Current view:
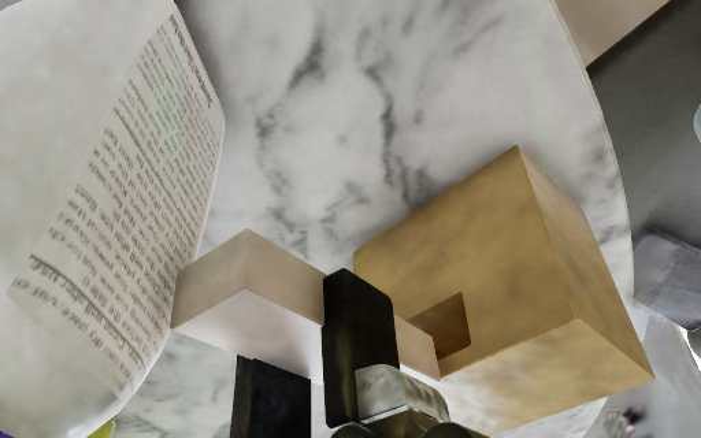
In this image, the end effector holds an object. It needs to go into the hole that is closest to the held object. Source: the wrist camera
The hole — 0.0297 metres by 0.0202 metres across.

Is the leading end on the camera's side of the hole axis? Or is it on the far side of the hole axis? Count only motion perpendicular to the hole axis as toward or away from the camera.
Camera's side
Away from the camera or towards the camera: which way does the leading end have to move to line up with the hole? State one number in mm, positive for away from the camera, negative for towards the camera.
5.0
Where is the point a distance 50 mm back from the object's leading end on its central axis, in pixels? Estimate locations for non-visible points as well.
[292, 318]
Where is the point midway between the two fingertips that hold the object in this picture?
[314, 306]
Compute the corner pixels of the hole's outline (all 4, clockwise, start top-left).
[394, 326], [461, 290], [471, 345], [398, 378]
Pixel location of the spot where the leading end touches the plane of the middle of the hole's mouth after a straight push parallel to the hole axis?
[419, 379]
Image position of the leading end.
[404, 371]
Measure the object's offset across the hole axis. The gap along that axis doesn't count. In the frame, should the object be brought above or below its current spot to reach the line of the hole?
Above
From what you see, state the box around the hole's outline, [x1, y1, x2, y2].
[394, 290, 471, 378]
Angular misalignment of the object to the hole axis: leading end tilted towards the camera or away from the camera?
Away
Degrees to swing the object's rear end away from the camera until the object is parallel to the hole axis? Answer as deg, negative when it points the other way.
10
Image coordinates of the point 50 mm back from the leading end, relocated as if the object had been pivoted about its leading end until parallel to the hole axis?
[278, 306]
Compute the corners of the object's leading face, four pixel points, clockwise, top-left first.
[370, 362], [433, 336], [442, 382], [375, 406]
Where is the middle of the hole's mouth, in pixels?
[430, 335]
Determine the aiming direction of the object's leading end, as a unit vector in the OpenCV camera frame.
[0.62, 0.45, 0.64]
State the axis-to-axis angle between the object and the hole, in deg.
10°
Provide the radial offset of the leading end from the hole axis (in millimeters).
14.9 mm
